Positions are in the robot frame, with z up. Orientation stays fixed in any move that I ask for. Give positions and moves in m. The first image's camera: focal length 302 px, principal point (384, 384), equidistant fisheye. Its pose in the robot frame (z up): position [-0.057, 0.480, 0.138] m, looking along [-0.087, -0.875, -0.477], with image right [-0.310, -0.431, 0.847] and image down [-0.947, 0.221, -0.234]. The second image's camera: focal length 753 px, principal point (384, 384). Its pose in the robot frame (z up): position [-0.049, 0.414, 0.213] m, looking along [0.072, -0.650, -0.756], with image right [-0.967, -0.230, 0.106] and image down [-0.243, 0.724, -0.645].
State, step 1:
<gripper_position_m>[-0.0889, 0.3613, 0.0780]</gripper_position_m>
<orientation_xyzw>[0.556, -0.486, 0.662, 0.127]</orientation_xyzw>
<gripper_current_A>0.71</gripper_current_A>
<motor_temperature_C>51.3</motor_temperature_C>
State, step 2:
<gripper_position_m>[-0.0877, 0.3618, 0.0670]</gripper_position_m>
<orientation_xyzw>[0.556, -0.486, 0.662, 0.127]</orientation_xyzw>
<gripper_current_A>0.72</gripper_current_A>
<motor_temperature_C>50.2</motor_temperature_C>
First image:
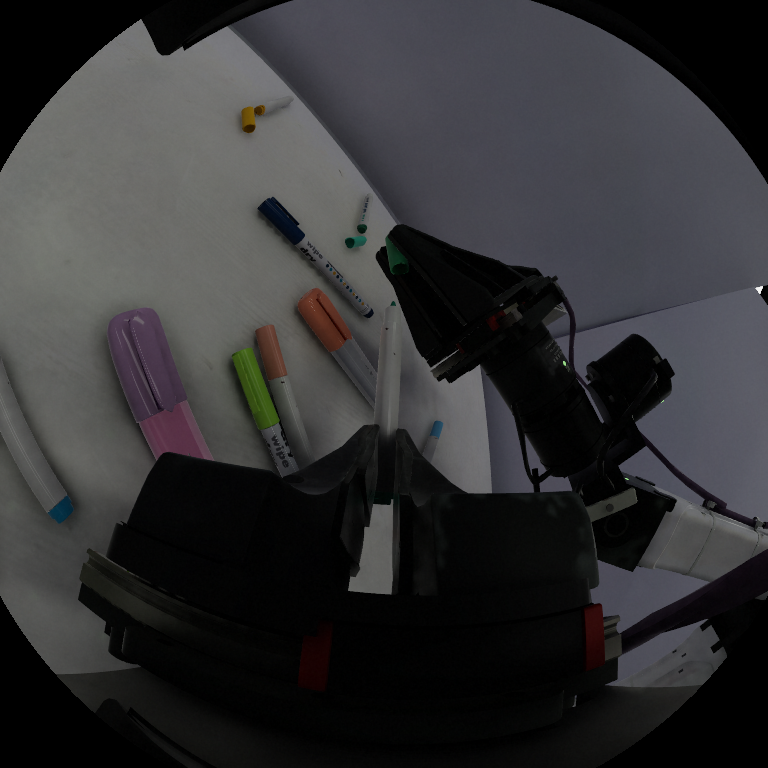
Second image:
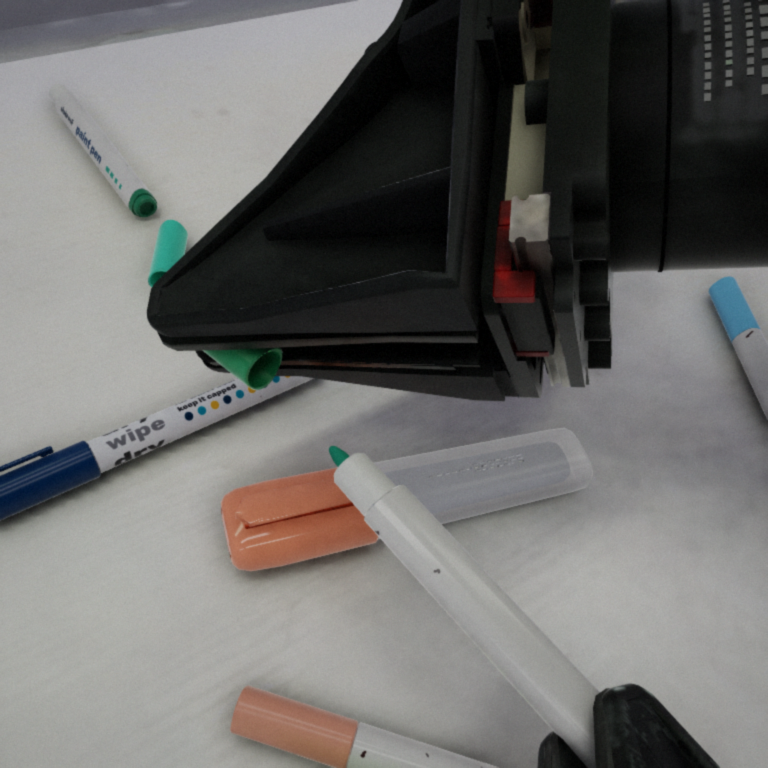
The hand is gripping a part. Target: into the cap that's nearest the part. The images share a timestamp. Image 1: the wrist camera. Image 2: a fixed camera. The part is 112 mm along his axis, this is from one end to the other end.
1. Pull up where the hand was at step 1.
[-0.0889, 0.3613, 0.0780]
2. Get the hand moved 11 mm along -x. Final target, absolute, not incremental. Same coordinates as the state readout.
[-0.0987, 0.3618, 0.0670]
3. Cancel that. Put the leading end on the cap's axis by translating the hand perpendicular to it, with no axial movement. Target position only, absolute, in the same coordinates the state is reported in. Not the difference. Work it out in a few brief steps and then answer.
Now at [-0.0877, 0.3618, 0.0670]
Move by [-0.0002, -0.0012, 0.0076]
x: -0.0877 - 0.0002 = -0.0879
y: 0.3618 - 0.0012 = 0.3606
z: 0.0670 + 0.0076 = 0.0746
So: [-0.0879, 0.3606, 0.0746]
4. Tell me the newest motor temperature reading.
50.2 C
